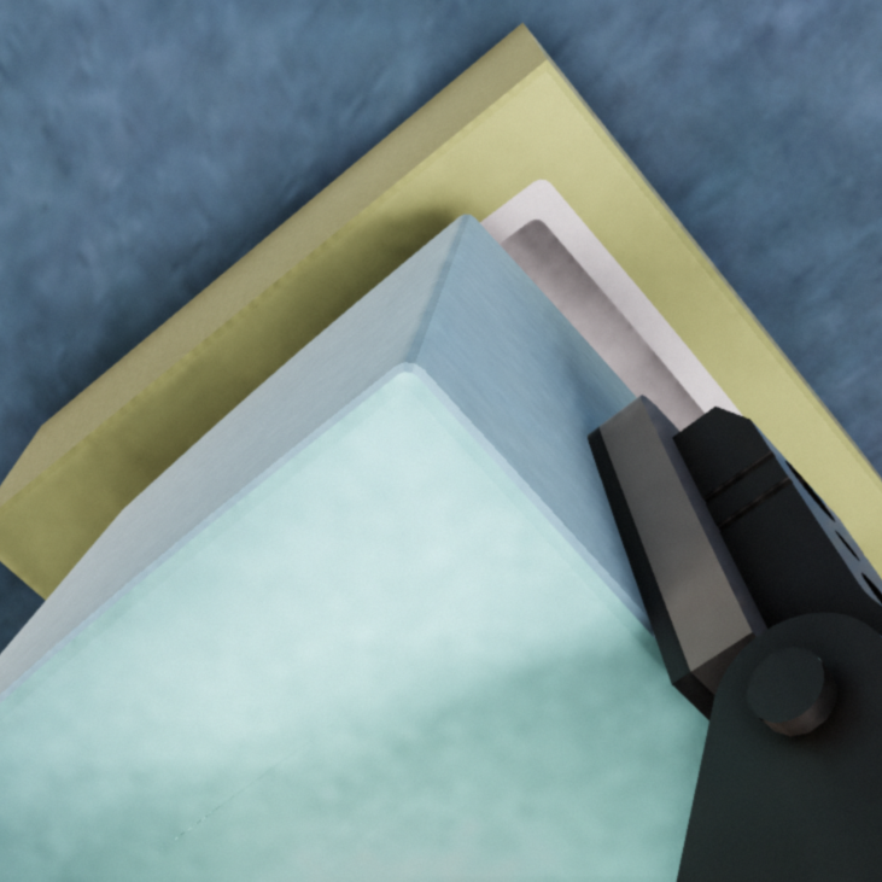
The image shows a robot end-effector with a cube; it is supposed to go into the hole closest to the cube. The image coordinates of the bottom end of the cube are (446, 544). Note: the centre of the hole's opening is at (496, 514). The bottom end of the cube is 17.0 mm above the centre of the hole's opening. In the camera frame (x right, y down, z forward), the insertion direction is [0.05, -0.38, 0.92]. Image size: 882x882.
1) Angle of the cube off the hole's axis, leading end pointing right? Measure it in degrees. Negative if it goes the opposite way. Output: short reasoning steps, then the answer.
Leading end at (446, 544)
50 mm back along its center line: (412, 780)
If it were straight, that would be at (457, 835)
The difference has a component of 39.5 px left
At about 9.8 px/mm, that's 39.5 / 9.8 = 4.0 mm
Its back end leans asin(4.0 / 50) = 5° that way, so its leading end points right
Answer: +5
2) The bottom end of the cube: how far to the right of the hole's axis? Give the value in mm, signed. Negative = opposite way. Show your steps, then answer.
Leading end at (446, 544), hole at (496, 514)
Gap along the axis ≈ 17.0 mm
Pushed straight in, it lands at (444, 481)
Its miss has a component of 49.6 px left
Scale that way ≈ 6.16 px/mm
Offset = 49.6 / 6.16 = 8.1 mm
Answer: -8.1
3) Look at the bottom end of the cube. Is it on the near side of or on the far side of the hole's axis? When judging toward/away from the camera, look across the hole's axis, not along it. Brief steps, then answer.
Leading end at (446, 544), hole at (496, 514)
Gap along the axis ≈ 17.0 mm
Pushed straight in, it lands at (444, 481)
Its miss has a component of 35.6 px to the near side
Scale that way ≈ 5.23 px/mm
Offset = 35.6 / 5.23 = 6.8 mm
Answer: Near side
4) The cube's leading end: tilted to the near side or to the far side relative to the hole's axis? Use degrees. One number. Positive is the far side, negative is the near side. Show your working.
Leading end at (446, 544)
50 mm back along its center line: (412, 780)
If it were straight, that would be at (457, 835)
The difference has a component of 51.0 px to the near side
At about 7.26 px/mm, that's 51.0 / 7.26 = 7.0 mm
Its back end leans asin(7.0 / 50) = 8° that way, so its leading end points to the far side
Answer: +8
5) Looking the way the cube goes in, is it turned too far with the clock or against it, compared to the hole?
Against it
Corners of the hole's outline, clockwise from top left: (182, 484), (537, 212), (815, 544), (464, 752)
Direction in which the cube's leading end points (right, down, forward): [0.15, -0.26, 0.96]
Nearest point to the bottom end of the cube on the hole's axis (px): (504, 579)
